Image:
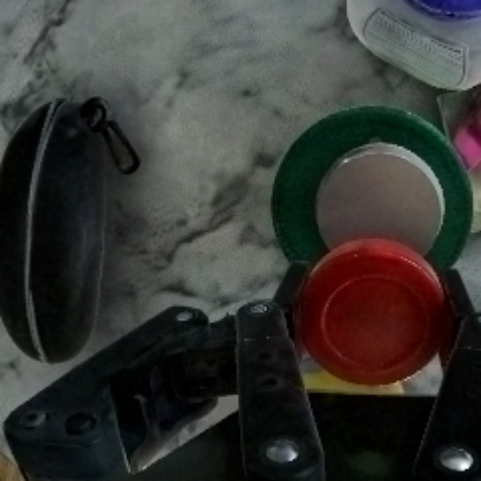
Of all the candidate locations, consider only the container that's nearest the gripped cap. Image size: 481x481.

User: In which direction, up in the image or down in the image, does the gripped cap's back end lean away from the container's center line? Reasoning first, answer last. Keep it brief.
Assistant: Leading end at [373, 305]
10 mm back along its center line: [372, 319]
If it were straight, that would be at [372, 316]
The difference has a component of 2.6 px down in the image
At about 3.19 px/mm, that's 2.6 / 3.19 = 0.8 mm
Its back end leans asin(0.8 / 10) = 5° that way, so its leading end points up in the image
Answer: Down
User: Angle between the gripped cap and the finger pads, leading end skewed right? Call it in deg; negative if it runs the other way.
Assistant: 1
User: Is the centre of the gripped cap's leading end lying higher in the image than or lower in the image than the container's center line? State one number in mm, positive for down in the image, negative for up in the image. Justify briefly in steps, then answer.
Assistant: Leading end at [373, 305], container at [379, 215]
Gap along the axis ≈ 8.9 mm
Pushed straight on, it lands at [373, 296]
Its miss has a component of 81.7 px down in the image
Scale that way ≈ 3.02 px/mm
Offset = 81.7 / 3.02 = 27.1 mm
Answer: 27.1
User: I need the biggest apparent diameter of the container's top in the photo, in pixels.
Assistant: 125 px
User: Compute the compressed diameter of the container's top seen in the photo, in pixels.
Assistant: 121 px
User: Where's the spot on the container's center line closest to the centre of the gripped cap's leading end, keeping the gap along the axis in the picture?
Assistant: [378, 219]
